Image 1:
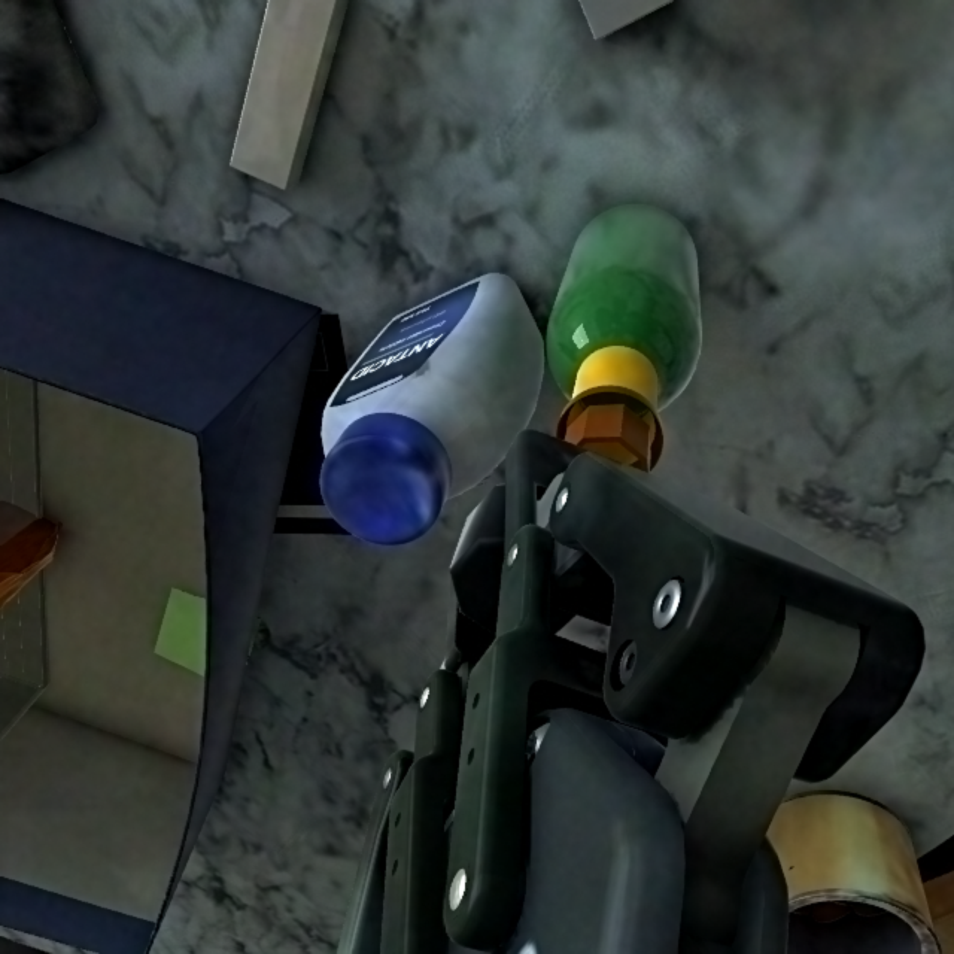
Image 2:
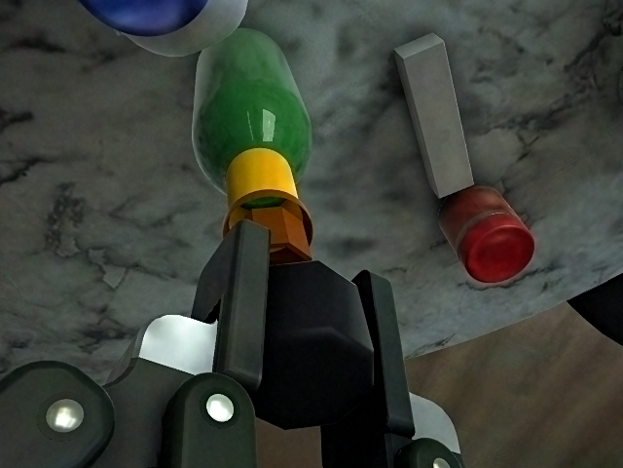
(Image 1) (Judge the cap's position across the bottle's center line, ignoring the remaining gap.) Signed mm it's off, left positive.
14 mm
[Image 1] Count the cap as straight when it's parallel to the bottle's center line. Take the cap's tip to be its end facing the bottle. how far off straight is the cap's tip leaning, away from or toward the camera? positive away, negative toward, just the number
-4°
